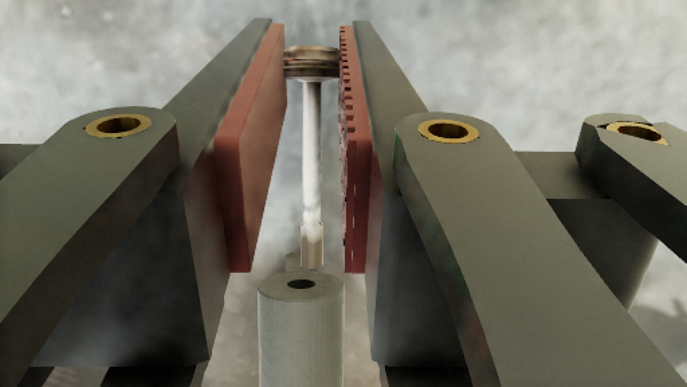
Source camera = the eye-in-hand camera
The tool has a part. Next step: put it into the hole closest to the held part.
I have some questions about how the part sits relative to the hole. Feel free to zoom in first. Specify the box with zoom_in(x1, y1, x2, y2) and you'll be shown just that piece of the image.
zoom_in(230, 160, 390, 320)
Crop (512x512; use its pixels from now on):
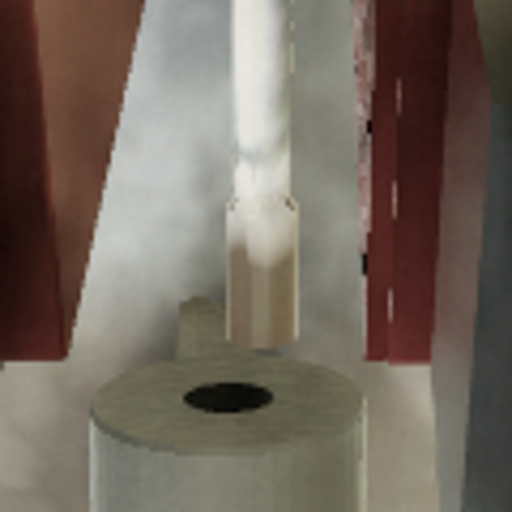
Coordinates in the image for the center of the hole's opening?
[228, 397]
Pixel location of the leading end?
[262, 337]
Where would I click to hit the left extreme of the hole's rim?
[183, 398]
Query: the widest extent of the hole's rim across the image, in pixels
91
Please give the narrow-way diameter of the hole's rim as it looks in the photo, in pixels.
30
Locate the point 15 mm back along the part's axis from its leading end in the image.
[262, 159]
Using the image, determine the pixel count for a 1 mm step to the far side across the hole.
4.0
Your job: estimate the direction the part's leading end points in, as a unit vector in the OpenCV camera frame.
[-0.01, 0.99, 0.17]
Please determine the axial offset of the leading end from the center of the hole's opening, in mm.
5.9
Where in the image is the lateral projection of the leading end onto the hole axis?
[228, 330]
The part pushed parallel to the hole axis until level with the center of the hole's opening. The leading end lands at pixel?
[262, 405]
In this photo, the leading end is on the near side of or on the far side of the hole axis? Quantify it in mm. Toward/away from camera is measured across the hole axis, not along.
2.1 mm to the near side
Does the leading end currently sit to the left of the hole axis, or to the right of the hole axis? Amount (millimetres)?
2.8 mm right
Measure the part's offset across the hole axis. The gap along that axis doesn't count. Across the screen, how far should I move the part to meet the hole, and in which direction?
2.8 mm to the left
